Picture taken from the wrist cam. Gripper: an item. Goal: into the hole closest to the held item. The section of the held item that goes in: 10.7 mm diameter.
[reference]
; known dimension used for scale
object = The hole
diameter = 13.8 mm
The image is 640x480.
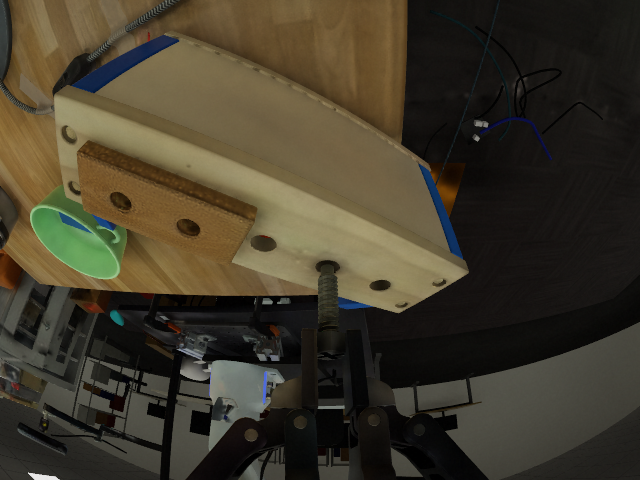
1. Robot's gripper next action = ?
Shift the item 1.9 mm to the far side. Then push it straight in.
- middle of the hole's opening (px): [327, 267]
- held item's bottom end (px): [327, 267]
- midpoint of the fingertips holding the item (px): [329, 339]
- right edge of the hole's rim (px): [339, 267]
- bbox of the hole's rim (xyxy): [315, 260, 339, 273]
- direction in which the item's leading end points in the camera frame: [-0.01, -0.79, 0.61]
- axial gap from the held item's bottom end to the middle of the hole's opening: 1.1 mm
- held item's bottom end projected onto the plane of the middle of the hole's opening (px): [327, 265]
